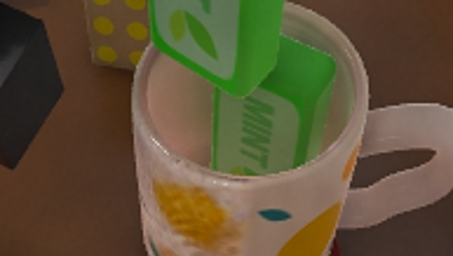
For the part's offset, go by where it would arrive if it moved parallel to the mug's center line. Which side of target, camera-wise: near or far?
Far.

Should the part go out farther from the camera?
No

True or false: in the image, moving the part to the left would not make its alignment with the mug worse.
False

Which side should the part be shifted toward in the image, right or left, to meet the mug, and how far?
Right, 15.5 mm
